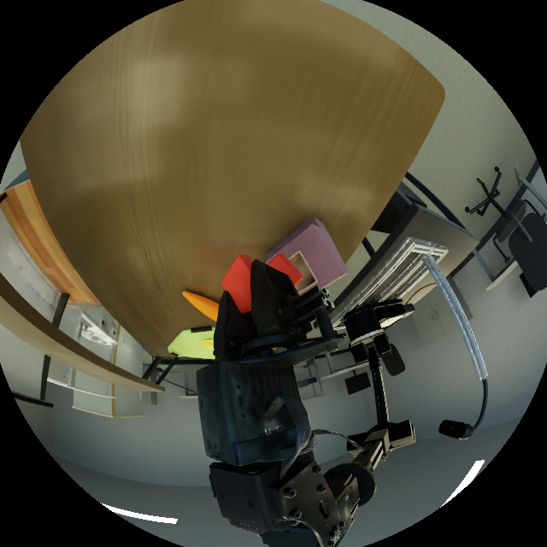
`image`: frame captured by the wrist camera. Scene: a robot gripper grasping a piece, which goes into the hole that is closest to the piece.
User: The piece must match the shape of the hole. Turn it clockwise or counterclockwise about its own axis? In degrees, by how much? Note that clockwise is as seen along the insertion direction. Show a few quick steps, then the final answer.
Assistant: Across its leading end, its midline runs from [274, 264] to [294, 288]
Matched to the hole, that would run from [276, 262] to [292, 290]
So it's rolled about 12° counterclockwise
=> 12° clockwise
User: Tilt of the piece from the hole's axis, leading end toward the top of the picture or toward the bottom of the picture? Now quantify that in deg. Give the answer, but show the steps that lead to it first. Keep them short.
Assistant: Leading end at [284, 276]
50 mm back along its center line: [247, 283]
If it were straight, that would be at [247, 279]
The difference has a component of 4.0 px toward the bottom of the picture
At about 1.41 px/mm, that's 4.0 / 1.41 = 2.8 mm
Its rear end leans asin(2.8 / 50) = 3° that way, so its leading end points toward the top of the picture
=> 3° up
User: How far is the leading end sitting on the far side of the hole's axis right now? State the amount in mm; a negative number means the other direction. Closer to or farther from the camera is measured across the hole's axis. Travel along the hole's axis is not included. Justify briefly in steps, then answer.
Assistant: Leading end at [284, 276], hole at [294, 275]
Gap along the axis ≈ 26.8 mm
Pushed straight in, it lands at [298, 274]
Its miss has a component of 3.2 px to the near side
Scale that way ≈ 0.85 px/mm
Offset = 3.2 / 0.85 = 3.8 mm
=> -3.8
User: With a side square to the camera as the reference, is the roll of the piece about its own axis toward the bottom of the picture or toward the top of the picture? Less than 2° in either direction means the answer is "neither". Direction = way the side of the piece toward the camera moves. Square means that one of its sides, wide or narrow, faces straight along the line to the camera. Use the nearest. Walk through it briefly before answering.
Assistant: Across its leading end, its midline runs from [274, 264] to [294, 288]
Square to the camera, that would run from [280, 260] to [287, 292]
So it's rolled about 33° toward the top of the picture
=> Up
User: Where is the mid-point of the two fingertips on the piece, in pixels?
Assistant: [249, 280]
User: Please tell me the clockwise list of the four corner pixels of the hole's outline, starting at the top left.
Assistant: [276, 270], [299, 252], [316, 281], [290, 297]
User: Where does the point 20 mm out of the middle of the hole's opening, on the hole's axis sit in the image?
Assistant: [284, 276]
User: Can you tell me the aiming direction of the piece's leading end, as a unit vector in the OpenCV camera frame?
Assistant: [0.57, -0.10, 0.81]
